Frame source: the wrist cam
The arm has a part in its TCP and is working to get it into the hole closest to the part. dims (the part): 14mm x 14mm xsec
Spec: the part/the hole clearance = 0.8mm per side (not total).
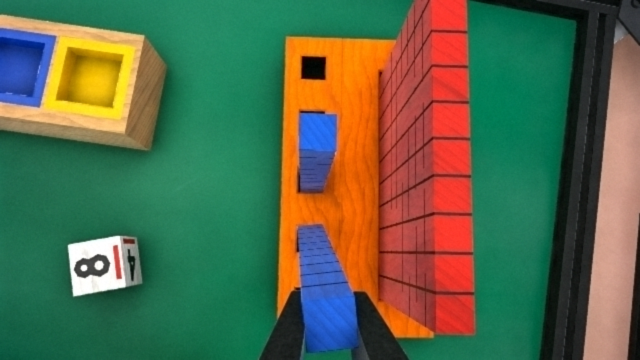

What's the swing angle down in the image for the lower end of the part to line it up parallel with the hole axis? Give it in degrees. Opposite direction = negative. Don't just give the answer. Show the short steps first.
Lower end at (311, 237)
50 mm back along its center line: (315, 255)
If it were straight, that would be at (312, 234)
The difference has a component of 21.4 px down in the image
At about 2.25 px/mm, that's 21.4 / 2.25 = 9.5 mm
Its upper end leans asin(9.5 / 50) = 11° that way, so its lower end points up in the image
So: +11
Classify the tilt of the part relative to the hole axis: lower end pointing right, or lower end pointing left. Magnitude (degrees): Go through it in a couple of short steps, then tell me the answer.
Lower end at (311, 237)
50 mm back along its center line: (315, 255)
If it were straight, that would be at (312, 234)
The difference has a component of 2.4 px right
At about 2.23 px/mm, that's 2.4 / 2.23 = 1.1 mm
Its upper end leans asin(1.1 / 50) = 1° that way, so its lower end points left
So: Left, 1°
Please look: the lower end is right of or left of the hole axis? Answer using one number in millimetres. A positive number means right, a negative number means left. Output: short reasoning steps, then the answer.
Lower end at (311, 237), hole at (309, 239)
Gap along the axis ≈ 22.8 mm
Pushed straight in, it lands at (310, 238)
Its miss has a component of 0.7 px right
Scale that way ≈ 1.67 px/mm
Offset = 0.7 / 1.67 = 0.4 mm
So: +0.4
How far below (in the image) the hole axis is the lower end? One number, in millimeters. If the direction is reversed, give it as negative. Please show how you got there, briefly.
Lower end at (311, 237), hole at (309, 239)
Gap along the axis ≈ 22.8 mm
Pushed straight in, it lands at (310, 238)
Its miss has a component of 1.0 px up in the image
Scale that way ≈ 1.68 px/mm
Offset = 1.0 / 1.68 = 0.6 mm
So: -0.6
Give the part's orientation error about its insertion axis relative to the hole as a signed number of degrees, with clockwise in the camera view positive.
-7°
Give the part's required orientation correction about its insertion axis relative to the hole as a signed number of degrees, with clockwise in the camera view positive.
7°
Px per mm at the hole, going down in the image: 1.7
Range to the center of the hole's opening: 29.0 cm
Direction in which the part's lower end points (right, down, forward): [-0.06, -0.04, 1.00]
